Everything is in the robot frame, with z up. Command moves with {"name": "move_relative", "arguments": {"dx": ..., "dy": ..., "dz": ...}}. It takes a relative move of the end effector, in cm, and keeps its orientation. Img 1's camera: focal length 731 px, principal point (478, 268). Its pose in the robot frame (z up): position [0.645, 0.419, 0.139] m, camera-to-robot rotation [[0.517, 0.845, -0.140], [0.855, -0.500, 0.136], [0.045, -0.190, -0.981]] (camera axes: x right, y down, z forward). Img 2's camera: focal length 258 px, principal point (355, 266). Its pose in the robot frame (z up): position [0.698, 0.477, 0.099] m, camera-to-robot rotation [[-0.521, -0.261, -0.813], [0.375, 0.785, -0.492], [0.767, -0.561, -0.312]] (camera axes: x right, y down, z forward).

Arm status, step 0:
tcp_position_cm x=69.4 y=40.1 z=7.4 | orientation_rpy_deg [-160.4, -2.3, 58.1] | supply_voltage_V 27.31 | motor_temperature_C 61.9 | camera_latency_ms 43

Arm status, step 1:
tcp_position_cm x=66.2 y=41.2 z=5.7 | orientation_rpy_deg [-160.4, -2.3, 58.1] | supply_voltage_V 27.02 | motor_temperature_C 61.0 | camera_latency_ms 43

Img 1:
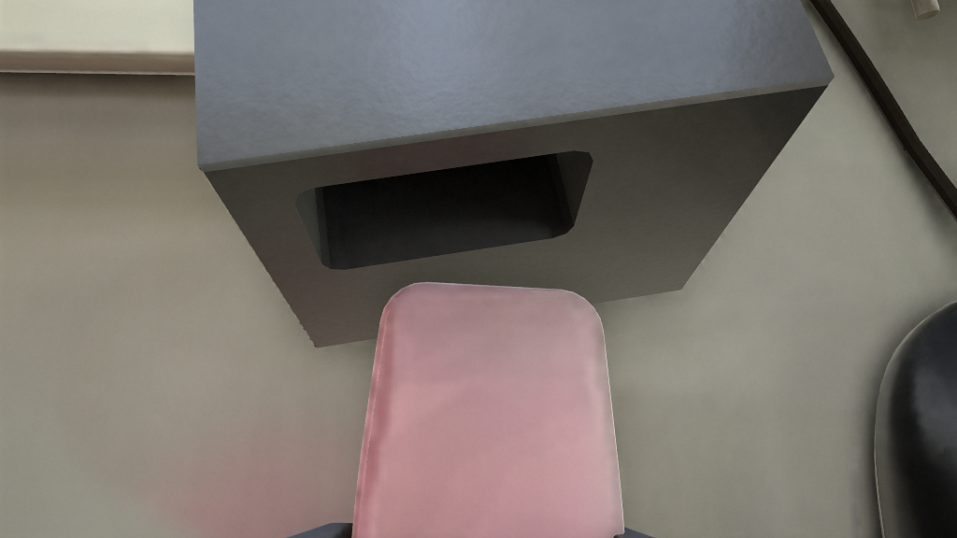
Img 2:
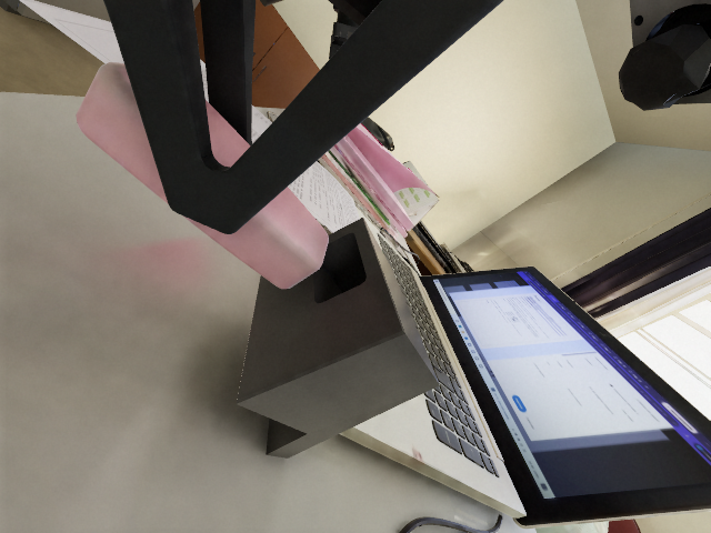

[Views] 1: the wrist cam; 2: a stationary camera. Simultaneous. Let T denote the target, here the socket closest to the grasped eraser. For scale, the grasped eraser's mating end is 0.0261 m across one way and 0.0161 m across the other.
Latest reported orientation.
[-160.4, -2.3, 58.1]
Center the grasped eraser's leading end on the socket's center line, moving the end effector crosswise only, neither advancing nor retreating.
{"name": "move_relative", "arguments": {"dx": -0.2, "dy": -0.2, "dz": 0.6}}
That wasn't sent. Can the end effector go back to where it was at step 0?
{"name": "move_relative", "arguments": {"dx": 3.2, "dy": -1.1, "dz": 1.7}}
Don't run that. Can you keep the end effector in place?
{"name": "move_relative", "arguments": {"dx": 0.0, "dy": 0.0, "dz": 0.0}}
